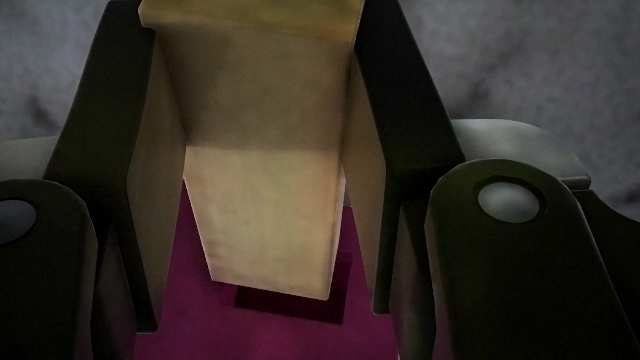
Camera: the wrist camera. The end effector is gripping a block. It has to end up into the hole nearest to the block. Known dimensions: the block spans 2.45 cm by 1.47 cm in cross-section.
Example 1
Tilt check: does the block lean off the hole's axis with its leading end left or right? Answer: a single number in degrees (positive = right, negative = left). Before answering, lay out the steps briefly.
Leading end at (276, 259)
50 mm back along its center line: (266, 111)
If it were straight, that would be at (271, 111)
The difference has a component of 4.7 px left
At about 6.86 px/mm, that's 4.7 / 6.86 = 0.7 mm
Its back end leans asin(0.7 / 50) = 1° that way, so its leading end points right
Final answer: 1
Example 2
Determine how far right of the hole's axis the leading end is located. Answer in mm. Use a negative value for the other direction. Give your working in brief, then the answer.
Leading end at (276, 259), hole at (287, 278)
Gap along the axis ≈ 2.8 mm
Pushed straight in, it lands at (276, 265)
Its miss has a component of 10.9 px left
Scale that way ≈ 4.7 px/mm
Offset = 10.9 / 4.7 = 2.3 mm
Final answer: -2.3
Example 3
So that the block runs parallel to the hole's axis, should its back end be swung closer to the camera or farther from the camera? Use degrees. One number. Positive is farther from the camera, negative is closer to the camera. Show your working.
If it were straight, the block would be seen about 25° from end-on
It's seen about 26° from end-on
Its back end leans 26 - 25 = 1° farther from the camera, so its leading end points closer to the camera
Final answer: -1
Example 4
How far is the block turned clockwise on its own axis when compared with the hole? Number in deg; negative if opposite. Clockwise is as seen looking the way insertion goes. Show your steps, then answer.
Across its leading end, its midline runs from (220, 249) to (333, 269)
Matched to the hole, that would run from (219, 250) to (334, 268)
So it's rolled about 1° clockwise
Final answer: 1
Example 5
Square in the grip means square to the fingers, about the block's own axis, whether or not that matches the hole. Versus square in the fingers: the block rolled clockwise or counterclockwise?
clockwise
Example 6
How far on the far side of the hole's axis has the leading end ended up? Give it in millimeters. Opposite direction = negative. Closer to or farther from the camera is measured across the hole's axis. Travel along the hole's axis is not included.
3.1
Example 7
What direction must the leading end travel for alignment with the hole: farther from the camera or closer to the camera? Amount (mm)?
3.1 mm closer
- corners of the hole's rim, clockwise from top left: (235, 234), (354, 253), (343, 325), (217, 304)
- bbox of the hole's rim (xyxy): [217, 234, 354, 325]
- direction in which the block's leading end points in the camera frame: [-0.03, 0.54, 0.84]
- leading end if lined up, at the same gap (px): (287, 272)
